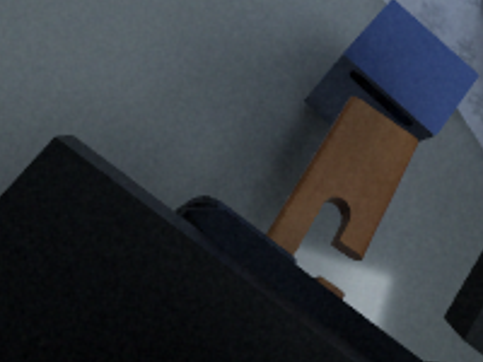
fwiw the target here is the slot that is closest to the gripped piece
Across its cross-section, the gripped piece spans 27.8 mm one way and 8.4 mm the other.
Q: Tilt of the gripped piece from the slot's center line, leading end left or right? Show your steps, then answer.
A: Leading end at [382, 122]
30 mm back along its center line: [339, 200]
If it were straight, that would be at [325, 195]
The difference has a component of 14.3 px right
At about 3.29 px/mm, that's 14.3 / 3.29 = 4.3 mm
Its back end leans asin(4.3 / 30) = 8° that way, so its leading end points left
Answer: left
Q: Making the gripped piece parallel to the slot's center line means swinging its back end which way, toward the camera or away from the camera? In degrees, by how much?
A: away, 9°
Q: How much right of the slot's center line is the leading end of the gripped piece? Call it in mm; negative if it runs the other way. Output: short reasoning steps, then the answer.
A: Leading end at [382, 122], slot at [380, 98]
Gap along the axis ≈ 7.9 mm
Pushed straight in, it lands at [396, 104]
Its miss has a component of 16.0 px right
Scale that way ≈ 2.88 px/mm
Offset = 16.0 / 2.88 = 5.6 mm
Answer: +5.6
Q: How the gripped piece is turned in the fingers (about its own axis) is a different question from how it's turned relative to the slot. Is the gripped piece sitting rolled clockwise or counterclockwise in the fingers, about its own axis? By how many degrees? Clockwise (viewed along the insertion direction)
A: counterclockwise, 1°
